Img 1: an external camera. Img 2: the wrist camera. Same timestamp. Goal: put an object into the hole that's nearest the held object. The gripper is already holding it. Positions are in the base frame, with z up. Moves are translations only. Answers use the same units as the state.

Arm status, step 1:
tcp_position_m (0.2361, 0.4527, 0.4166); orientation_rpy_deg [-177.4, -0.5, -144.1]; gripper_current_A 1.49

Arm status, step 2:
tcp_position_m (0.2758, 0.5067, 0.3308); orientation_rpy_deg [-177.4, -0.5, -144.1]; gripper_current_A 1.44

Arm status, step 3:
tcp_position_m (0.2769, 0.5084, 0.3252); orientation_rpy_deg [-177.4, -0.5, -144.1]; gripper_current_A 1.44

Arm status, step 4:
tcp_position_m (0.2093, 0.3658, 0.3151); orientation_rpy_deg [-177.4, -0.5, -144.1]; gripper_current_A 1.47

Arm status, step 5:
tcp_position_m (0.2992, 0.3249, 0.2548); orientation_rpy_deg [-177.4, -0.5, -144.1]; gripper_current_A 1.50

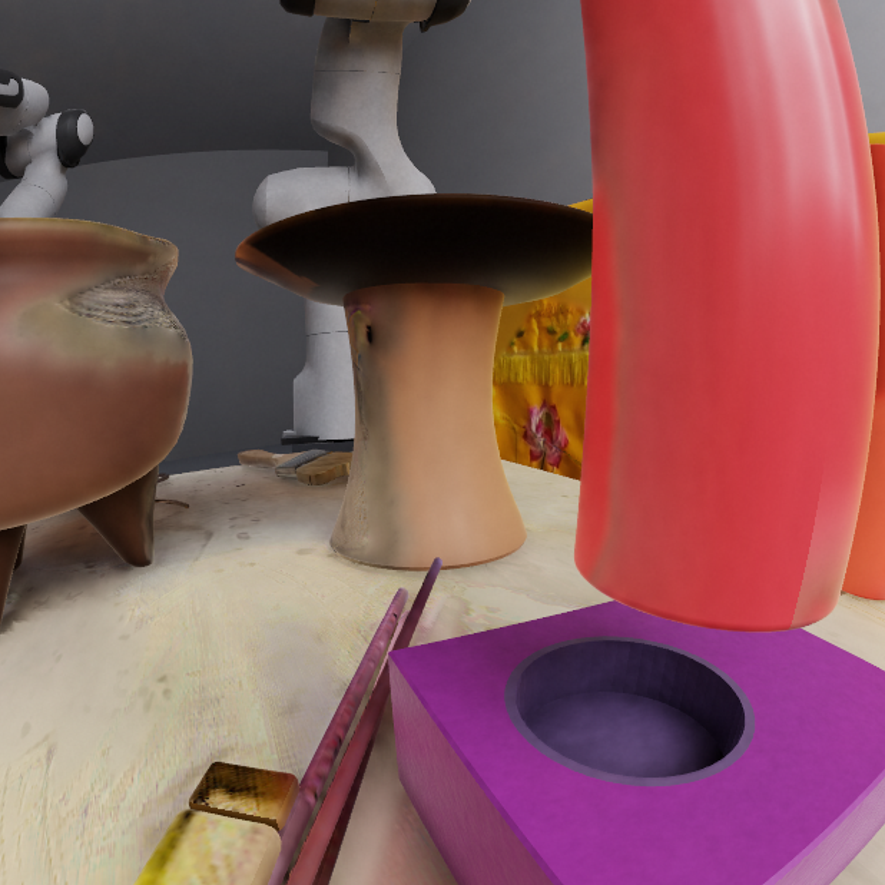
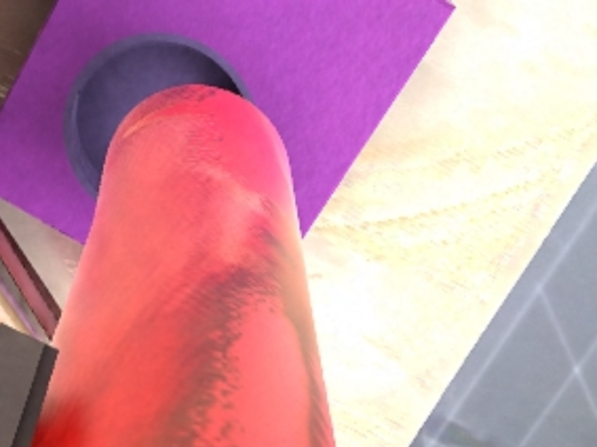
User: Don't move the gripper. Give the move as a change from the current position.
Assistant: (0.0000, 0.0000, 0.0000)
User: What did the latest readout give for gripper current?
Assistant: 1.50 A
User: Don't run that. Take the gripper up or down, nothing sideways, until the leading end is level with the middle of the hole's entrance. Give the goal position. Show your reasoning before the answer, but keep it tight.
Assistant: Now at (0.2992, 0.3249, 0.2548)
Move by (0.0000, 0.0000, -0.0240)
x: 0.2992 + 0.0000 = 0.2992
y: 0.3249 + 0.0000 = 0.3249
z: 0.2548 - 0.0240 = 0.2308
=> (0.2992, 0.3249, 0.2308)
